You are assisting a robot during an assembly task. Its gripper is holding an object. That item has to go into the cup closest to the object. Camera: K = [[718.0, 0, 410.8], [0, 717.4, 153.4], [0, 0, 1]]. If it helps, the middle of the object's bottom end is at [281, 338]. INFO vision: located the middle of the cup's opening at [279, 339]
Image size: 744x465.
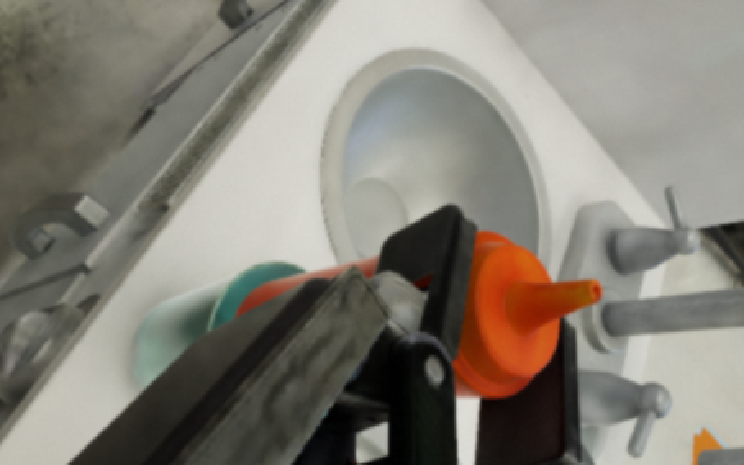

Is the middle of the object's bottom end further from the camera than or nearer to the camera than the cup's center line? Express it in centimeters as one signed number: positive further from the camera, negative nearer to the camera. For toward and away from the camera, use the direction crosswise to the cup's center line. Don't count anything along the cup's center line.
-0.20

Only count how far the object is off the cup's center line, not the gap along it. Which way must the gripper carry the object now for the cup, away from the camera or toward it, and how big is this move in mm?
Away from the camera, 2.0 mm.

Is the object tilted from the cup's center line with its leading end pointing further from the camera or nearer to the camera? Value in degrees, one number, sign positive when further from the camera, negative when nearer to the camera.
-1

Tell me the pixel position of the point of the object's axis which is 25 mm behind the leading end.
[331, 332]

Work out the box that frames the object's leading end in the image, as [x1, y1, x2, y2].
[229, 280, 328, 398]

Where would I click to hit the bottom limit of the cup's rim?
[284, 418]

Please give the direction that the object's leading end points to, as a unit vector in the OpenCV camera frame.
[-0.67, 0.25, 0.70]

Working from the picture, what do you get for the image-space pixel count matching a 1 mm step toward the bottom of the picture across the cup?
3.4

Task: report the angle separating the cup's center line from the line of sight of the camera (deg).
32

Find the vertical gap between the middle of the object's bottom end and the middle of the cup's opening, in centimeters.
0.41

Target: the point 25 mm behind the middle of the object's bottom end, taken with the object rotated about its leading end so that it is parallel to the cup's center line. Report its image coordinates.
[330, 333]

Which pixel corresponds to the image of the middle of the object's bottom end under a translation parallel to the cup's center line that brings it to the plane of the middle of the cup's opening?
[273, 339]

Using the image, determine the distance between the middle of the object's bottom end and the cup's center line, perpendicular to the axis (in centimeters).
0.21
